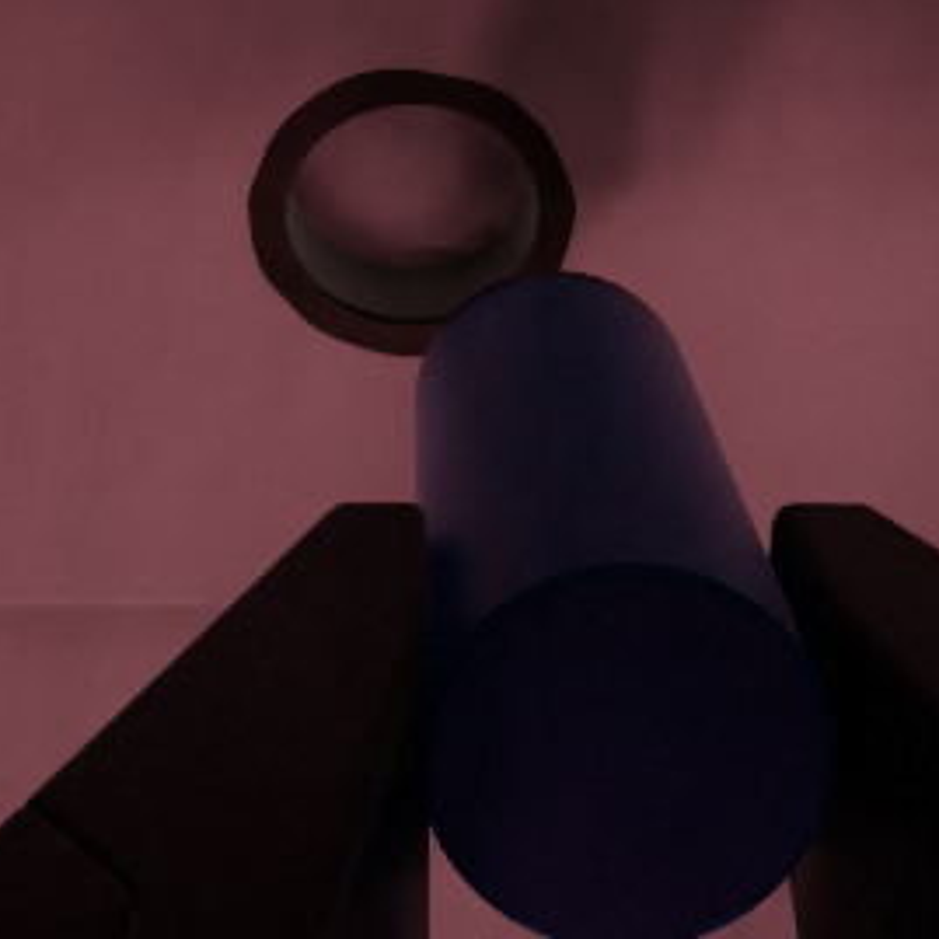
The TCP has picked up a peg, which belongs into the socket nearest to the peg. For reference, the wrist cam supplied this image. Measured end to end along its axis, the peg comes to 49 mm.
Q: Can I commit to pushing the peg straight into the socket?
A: No. Swing the peg's rear end 18 deg farther from the camera, pivoting on its leading end. Move the peg 7.8 mm left and 0.6 mm farther from the camera. Then push it straight in.
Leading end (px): [552, 401]
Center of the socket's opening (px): [412, 218]
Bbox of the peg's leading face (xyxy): [414, 268, 689, 531]
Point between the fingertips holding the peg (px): [562, 613]
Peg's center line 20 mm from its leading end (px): [574, 512]
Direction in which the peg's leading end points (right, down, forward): [0.01, -0.19, 0.98]
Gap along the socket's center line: 24.1 mm
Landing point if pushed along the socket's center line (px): [527, 201]
